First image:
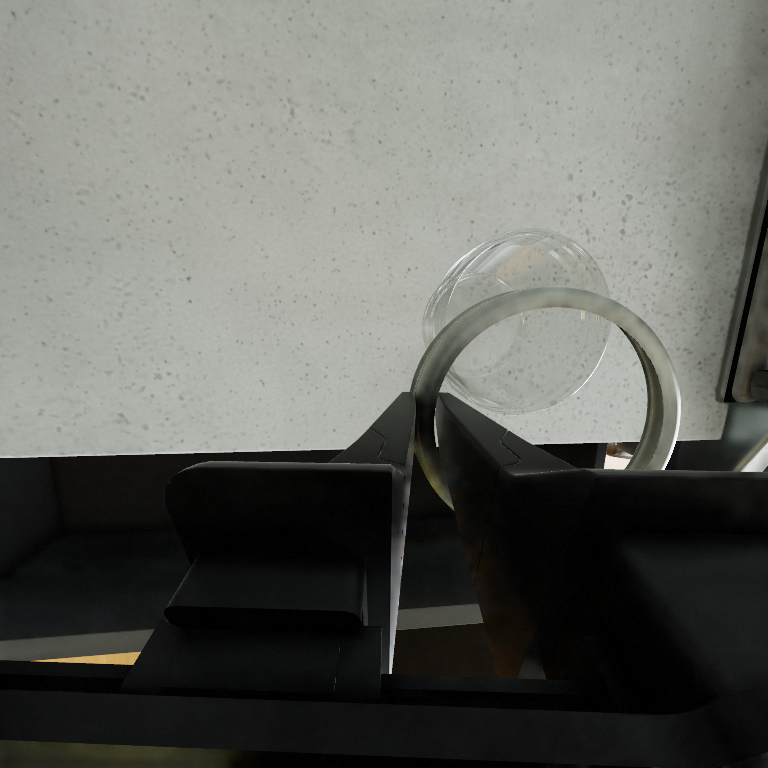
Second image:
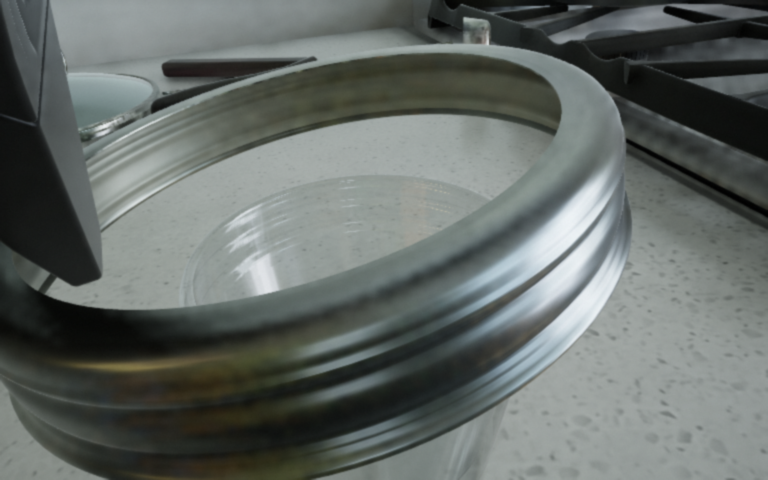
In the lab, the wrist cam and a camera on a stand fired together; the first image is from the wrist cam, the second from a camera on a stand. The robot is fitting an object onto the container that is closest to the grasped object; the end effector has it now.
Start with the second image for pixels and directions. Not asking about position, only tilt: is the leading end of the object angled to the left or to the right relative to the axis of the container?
right
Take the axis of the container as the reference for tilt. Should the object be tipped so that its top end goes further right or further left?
right
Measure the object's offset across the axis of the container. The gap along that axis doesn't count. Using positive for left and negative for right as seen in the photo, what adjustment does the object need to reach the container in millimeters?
-7.5 mm
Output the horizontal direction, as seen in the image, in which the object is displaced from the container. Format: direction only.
left
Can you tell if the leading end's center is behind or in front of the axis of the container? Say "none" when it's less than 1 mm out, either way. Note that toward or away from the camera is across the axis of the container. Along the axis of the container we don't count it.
in front
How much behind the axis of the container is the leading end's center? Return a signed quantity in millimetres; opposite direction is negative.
-33.9
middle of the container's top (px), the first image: [529, 326]
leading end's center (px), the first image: [527, 412]
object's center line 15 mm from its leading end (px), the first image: [547, 422]
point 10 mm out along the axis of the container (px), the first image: [543, 326]
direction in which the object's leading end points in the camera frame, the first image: [0.03, -0.14, 0.99]
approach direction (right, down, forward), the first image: [-0.12, -0.18, 0.98]
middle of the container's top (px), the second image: [360, 247]
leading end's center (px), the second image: [317, 226]
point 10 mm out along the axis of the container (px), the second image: [356, 210]
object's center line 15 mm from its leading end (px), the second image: [289, 138]
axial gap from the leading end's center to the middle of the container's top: 26.7 mm
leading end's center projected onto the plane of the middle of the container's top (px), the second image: [334, 352]
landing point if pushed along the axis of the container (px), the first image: [494, 396]
